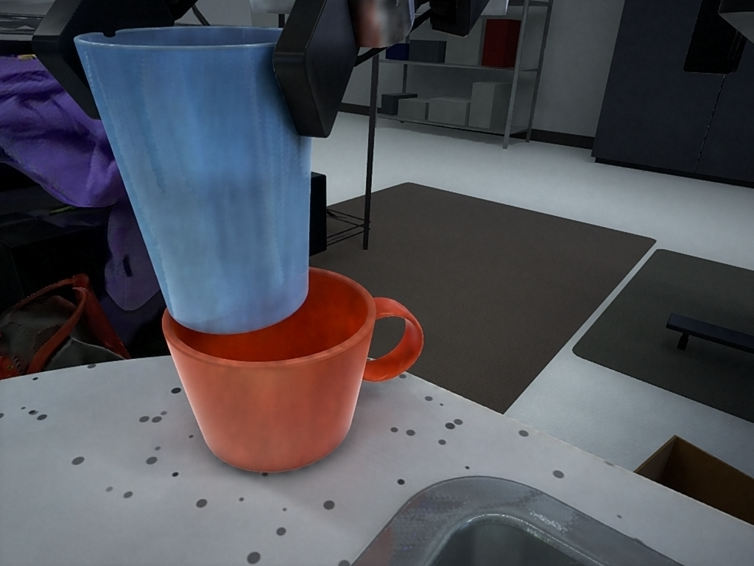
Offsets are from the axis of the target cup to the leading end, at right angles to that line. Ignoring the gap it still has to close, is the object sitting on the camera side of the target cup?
No
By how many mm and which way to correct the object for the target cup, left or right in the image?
9 mm right
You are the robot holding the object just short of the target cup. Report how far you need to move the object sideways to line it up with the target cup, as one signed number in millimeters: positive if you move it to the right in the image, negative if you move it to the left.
+9 mm
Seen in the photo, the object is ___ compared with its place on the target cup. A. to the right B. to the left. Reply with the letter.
B
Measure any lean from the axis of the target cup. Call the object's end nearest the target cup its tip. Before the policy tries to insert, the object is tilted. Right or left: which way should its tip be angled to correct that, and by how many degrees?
Left, 3 degrees
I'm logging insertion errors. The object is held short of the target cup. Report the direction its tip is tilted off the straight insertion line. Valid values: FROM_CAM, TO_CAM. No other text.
FROM_CAM
